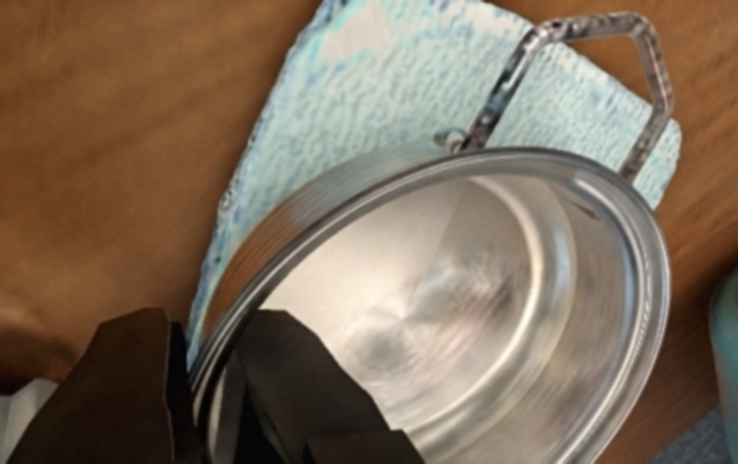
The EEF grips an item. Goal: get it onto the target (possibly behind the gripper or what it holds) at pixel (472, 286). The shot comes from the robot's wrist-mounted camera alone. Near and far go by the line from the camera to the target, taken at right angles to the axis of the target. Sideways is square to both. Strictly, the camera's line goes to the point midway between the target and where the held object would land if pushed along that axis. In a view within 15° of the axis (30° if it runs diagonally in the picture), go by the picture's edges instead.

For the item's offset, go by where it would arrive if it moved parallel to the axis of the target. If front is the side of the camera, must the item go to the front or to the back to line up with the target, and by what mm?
To the back, 13 mm.
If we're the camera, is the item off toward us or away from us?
toward us
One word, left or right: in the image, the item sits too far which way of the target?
left
